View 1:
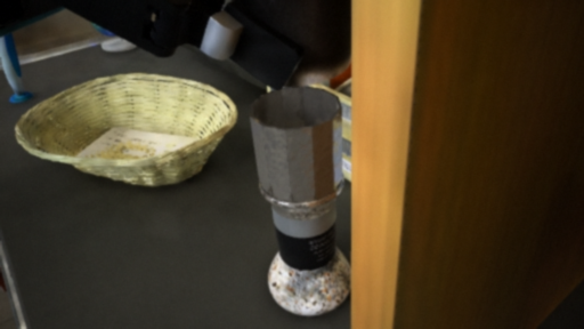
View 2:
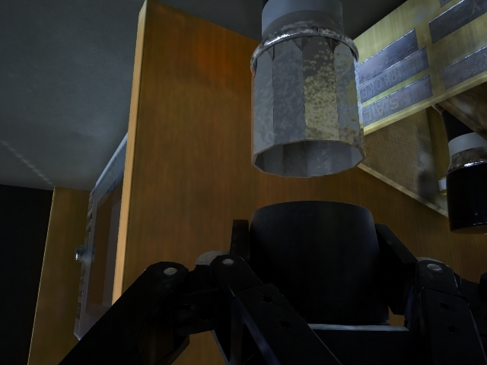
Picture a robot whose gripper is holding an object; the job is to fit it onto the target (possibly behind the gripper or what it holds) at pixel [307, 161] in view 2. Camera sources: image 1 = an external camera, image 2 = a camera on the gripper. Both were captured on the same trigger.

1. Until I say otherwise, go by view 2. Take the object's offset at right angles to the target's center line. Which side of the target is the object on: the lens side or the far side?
the far side
